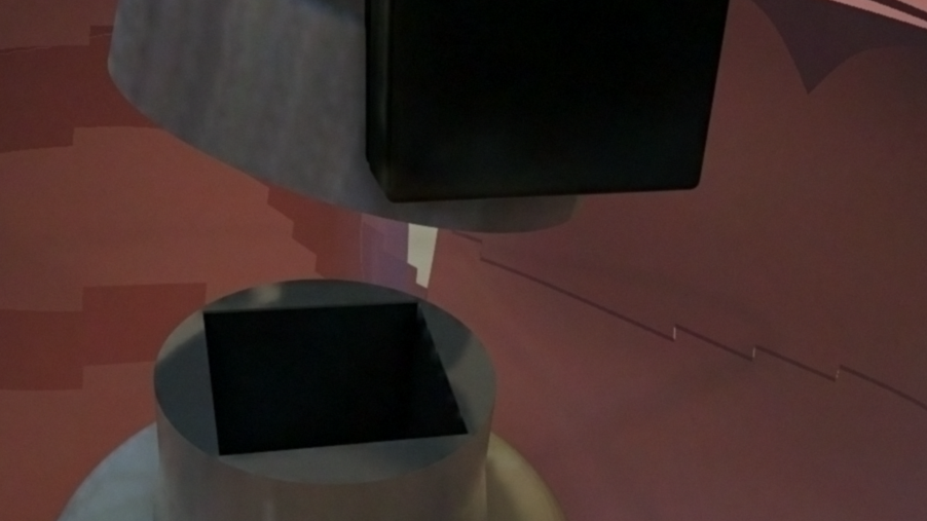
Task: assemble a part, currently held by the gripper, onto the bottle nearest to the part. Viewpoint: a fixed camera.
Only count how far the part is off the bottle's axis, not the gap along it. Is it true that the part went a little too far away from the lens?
Yes

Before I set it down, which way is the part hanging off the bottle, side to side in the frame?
Right

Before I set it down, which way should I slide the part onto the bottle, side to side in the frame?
Left

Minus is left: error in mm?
1.6 mm

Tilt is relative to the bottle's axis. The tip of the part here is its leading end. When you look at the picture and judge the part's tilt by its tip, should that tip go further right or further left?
The tip should go further right.

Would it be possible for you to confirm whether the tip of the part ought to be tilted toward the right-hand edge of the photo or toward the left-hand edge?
It ought to be tilted toward the right-hand edge.

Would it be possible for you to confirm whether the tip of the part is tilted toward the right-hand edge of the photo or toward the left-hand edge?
It is tilted toward the left-hand edge.

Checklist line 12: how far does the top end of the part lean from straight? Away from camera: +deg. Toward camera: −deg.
6°

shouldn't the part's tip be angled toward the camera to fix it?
no
